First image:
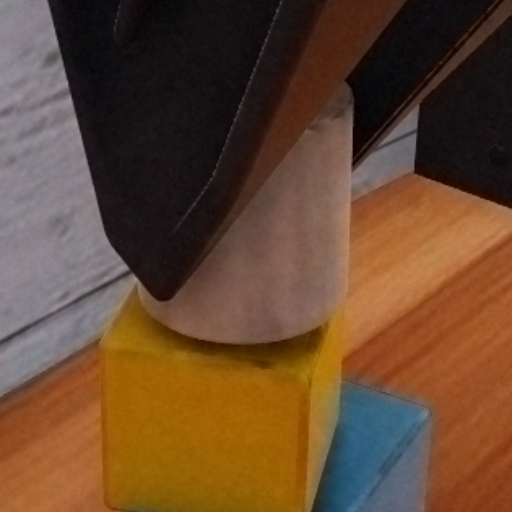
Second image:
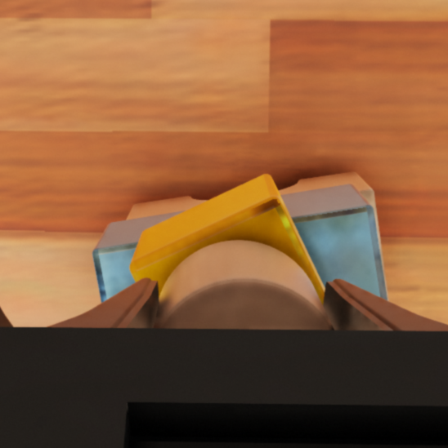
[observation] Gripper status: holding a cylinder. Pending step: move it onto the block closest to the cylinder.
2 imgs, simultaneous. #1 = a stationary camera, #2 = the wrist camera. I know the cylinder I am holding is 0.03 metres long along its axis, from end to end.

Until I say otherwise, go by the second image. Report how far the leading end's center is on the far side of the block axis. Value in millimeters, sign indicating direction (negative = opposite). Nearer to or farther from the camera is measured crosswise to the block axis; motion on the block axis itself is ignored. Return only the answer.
2.3

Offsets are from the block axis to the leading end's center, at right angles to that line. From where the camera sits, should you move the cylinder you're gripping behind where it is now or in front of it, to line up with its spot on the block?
In front

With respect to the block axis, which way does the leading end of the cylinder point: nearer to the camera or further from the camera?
Further

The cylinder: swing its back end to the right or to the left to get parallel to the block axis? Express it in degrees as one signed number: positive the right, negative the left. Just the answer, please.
-0.4

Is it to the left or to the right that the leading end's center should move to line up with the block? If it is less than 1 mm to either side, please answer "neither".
neither

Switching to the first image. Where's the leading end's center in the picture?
[242, 290]

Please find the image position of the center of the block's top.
[228, 298]

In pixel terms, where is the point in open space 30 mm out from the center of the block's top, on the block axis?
[232, 104]

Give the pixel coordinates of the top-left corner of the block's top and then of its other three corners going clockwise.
[159, 234], [348, 260], [310, 374], [95, 340]

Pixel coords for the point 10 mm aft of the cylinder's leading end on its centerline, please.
[242, 227]

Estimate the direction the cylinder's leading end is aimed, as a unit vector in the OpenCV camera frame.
[0.01, 0.91, 0.42]

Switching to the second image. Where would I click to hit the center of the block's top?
[236, 304]

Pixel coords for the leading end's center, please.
[238, 320]

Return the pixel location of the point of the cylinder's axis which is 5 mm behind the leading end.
[239, 328]

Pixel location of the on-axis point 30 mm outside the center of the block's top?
[241, 364]

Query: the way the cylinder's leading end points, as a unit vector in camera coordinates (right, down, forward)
[0.04, -0.07, 1.00]

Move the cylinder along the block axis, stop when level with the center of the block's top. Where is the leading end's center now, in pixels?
[238, 316]

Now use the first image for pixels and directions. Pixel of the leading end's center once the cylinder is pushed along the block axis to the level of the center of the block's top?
[242, 303]

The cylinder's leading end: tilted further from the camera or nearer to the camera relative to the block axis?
Nearer
